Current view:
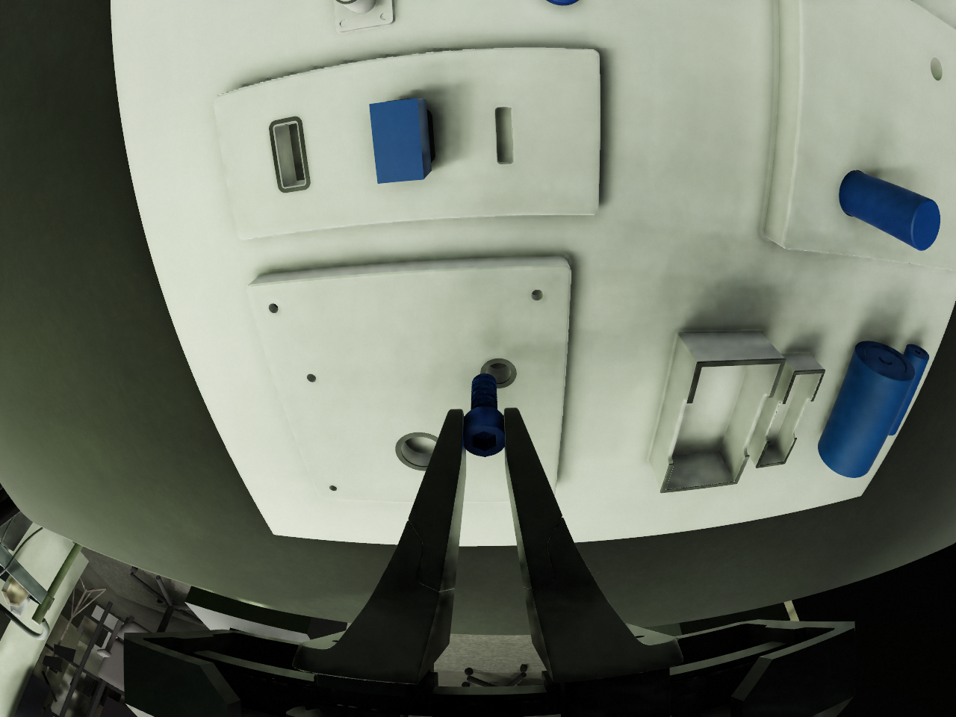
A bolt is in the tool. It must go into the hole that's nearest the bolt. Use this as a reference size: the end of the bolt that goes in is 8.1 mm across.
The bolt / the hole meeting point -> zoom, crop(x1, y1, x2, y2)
crop(440, 340, 560, 460)
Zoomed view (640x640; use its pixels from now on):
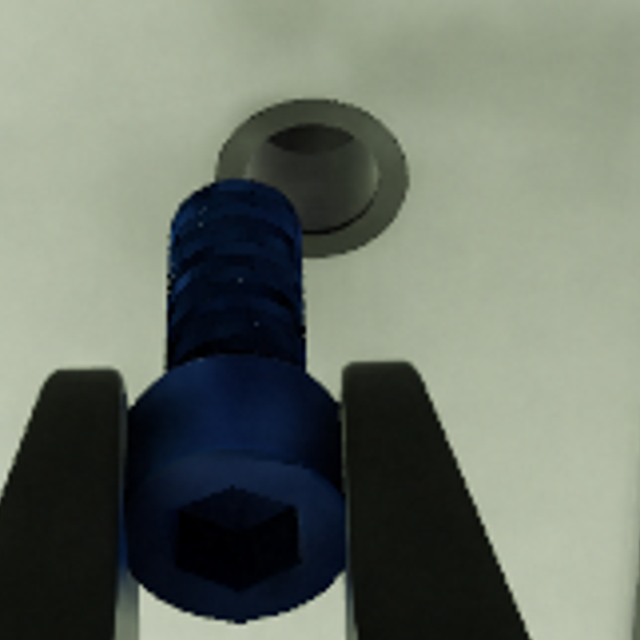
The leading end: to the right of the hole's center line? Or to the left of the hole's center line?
left
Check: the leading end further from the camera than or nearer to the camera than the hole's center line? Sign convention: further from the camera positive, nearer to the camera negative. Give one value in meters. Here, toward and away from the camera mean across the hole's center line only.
-0.0027
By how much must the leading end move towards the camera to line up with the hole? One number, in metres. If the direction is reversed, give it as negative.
-0.0027
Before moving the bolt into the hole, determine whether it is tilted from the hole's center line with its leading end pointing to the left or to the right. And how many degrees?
1 degree left
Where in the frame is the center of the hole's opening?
(311, 180)
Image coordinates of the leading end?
(235, 227)
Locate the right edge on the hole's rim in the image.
(379, 180)
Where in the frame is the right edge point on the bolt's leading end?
(301, 226)
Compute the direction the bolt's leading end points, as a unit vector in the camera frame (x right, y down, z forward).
[0.01, -0.53, 0.85]
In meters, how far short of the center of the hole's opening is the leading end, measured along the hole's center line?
0.0091 m
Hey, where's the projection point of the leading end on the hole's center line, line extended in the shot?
(313, 262)
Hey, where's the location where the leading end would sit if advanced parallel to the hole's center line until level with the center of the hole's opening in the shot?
(237, 146)
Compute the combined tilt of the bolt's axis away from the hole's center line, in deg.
1
